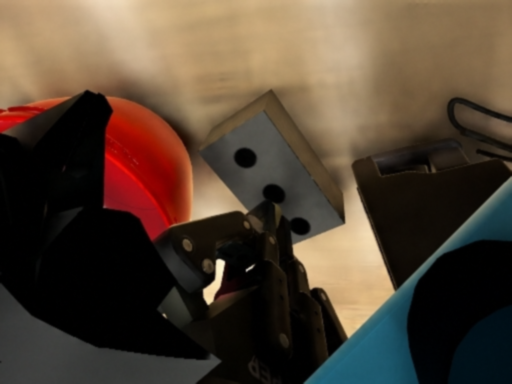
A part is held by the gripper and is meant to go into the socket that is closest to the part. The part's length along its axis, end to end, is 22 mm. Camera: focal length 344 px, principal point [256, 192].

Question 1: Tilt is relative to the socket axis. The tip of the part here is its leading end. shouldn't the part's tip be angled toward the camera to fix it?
no
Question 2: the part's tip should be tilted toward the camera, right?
no
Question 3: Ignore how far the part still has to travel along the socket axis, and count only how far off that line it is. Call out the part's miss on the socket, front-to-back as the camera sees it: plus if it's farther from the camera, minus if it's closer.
+7.1 mm
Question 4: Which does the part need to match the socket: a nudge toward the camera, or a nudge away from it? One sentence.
It needs a nudge toward the camera.
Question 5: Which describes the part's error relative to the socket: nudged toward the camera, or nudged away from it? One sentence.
It's nudged away from the camera.
